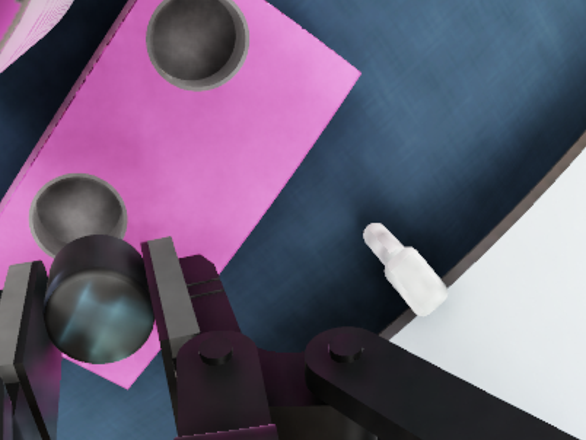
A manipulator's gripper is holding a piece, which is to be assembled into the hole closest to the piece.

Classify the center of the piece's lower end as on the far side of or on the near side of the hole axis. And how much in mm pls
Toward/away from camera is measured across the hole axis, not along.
6 mm to the far side
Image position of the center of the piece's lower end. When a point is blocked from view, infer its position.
(98, 280)
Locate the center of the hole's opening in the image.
(77, 220)
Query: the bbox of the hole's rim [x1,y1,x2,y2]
[32, 176, 123, 261]
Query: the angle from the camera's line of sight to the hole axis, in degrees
21
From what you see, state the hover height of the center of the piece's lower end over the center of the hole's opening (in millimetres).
22
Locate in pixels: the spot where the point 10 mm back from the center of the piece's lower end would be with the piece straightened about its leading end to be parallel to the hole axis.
(98, 301)
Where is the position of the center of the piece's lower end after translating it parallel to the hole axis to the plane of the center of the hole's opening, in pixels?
(98, 241)
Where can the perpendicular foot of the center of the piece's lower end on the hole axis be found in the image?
(75, 256)
